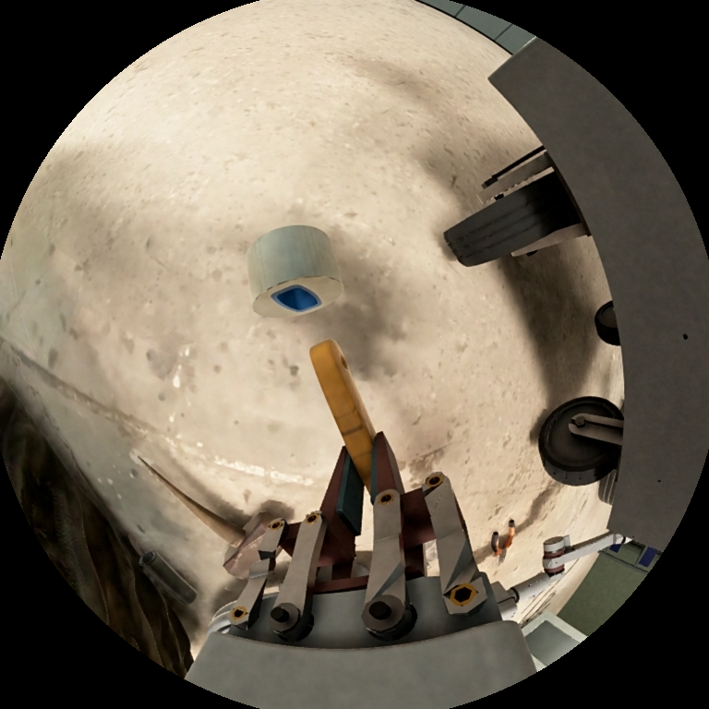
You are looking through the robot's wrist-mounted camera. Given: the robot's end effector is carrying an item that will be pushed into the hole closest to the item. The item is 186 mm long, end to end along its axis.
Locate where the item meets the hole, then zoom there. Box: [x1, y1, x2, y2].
[160, 240, 470, 550]
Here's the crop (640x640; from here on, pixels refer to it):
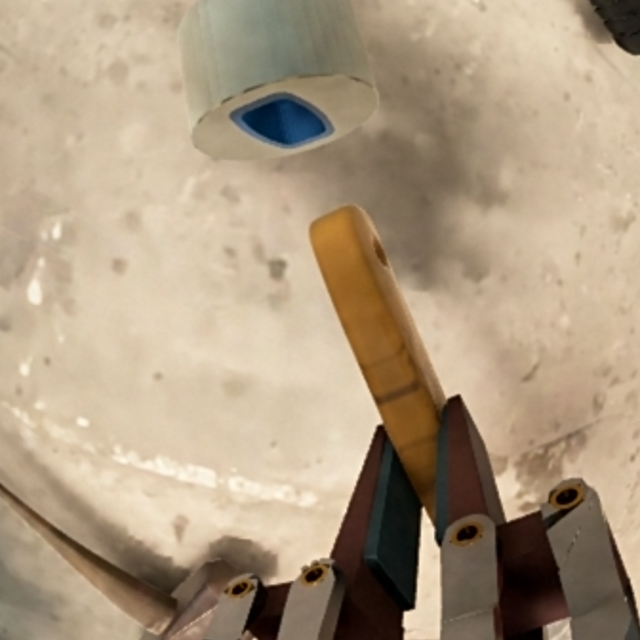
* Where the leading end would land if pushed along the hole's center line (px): [312, 118]
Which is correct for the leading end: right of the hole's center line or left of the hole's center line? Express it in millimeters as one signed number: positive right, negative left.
8.8
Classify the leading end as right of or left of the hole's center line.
Right
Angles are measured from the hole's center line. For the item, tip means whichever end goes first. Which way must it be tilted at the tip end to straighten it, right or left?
right
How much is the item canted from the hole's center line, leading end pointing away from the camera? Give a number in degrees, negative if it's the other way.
8.0
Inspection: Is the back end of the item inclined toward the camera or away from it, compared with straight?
The back end is inclined 8.0° toward the camera.
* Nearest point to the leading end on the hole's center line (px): [309, 221]
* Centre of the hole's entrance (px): [286, 124]
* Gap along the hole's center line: 33.7 mm
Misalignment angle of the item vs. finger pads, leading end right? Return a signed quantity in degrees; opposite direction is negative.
-0.2
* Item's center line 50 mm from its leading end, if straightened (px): [378, 368]
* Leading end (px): [336, 214]
